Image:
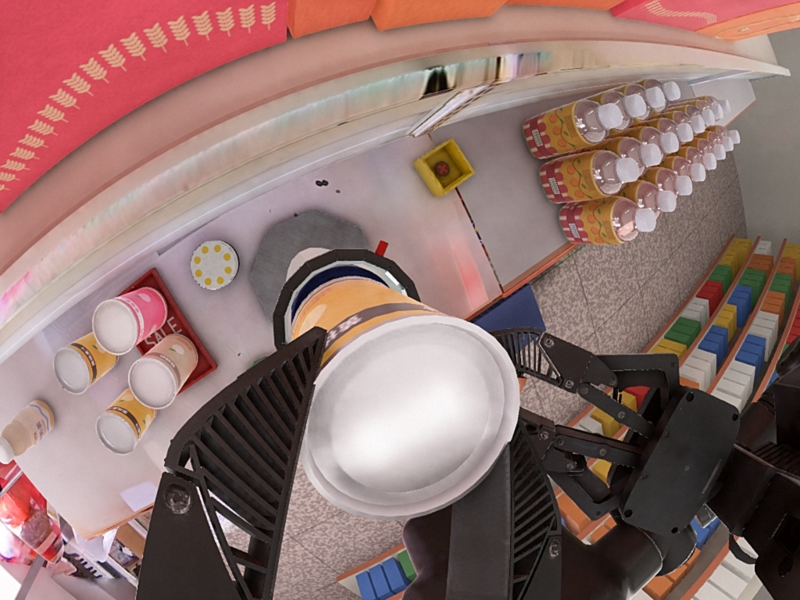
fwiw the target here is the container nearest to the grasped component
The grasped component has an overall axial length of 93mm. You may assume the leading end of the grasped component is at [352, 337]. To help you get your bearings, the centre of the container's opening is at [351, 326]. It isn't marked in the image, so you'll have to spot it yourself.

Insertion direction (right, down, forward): [-0.30, -0.16, 0.94]
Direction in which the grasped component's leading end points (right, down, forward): [-0.31, -0.16, 0.94]
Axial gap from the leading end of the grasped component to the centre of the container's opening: 3.5 mm
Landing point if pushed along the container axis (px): [351, 336]
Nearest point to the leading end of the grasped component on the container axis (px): [352, 328]
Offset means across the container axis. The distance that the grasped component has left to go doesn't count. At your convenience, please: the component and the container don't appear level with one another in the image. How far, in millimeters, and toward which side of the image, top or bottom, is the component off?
Toward the bottom, 4.7 mm
